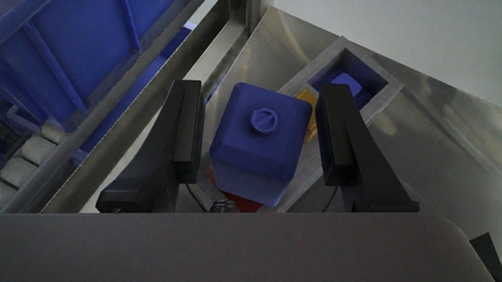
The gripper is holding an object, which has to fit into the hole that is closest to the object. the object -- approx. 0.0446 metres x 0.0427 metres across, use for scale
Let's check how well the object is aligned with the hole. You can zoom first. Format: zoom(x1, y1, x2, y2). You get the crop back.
zoom(180, 72, 390, 282)
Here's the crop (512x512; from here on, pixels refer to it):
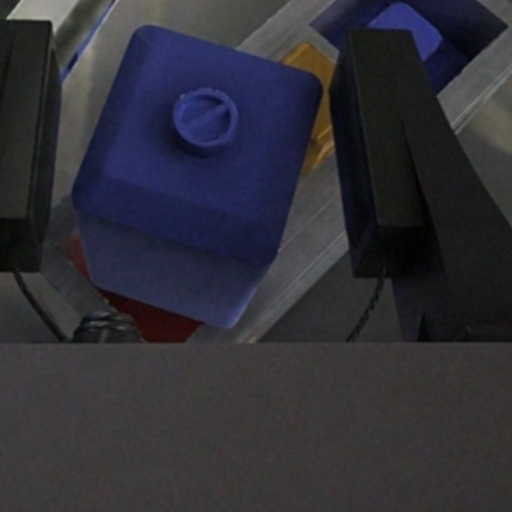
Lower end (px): x=184, y=232
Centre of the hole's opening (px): x=169, y=247
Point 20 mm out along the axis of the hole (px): x=171, y=227
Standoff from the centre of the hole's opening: 9.9 mm
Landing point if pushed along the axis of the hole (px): x=182, y=242
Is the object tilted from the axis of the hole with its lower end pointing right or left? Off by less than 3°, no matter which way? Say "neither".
neither
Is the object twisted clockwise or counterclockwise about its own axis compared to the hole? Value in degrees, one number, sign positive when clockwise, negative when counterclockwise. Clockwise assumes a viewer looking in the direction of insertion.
-28
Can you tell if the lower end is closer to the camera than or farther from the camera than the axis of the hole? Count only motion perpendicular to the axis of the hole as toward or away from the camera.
Farther
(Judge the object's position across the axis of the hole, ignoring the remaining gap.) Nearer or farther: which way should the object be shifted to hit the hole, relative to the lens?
Nearer
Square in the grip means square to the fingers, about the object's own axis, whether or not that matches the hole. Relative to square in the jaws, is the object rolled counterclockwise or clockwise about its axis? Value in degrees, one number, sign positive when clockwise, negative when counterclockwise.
17
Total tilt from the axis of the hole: 1°
